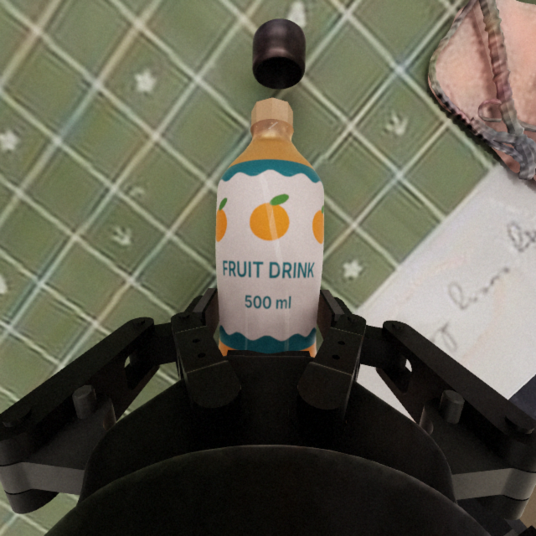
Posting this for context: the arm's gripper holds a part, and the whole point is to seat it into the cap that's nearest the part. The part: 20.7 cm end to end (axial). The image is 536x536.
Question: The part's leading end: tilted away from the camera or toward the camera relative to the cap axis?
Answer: Away
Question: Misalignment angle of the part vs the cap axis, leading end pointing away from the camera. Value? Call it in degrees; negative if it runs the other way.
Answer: 5
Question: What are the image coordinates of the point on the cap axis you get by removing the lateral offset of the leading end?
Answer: [278, 107]
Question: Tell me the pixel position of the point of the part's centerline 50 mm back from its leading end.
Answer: [270, 196]
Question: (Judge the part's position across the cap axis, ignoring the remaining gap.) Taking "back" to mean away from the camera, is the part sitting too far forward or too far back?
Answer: too far back
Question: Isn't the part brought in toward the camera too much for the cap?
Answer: No
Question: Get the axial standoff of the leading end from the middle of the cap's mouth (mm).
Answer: 17.2 mm
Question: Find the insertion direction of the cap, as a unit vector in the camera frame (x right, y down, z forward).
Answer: [0.02, -0.99, -0.14]
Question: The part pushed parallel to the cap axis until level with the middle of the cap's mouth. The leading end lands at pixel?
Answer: [272, 79]
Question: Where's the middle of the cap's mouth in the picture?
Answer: [278, 74]
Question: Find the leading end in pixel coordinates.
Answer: [272, 111]
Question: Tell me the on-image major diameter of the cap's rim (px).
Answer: 46 px
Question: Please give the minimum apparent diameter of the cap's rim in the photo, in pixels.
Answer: 31 px
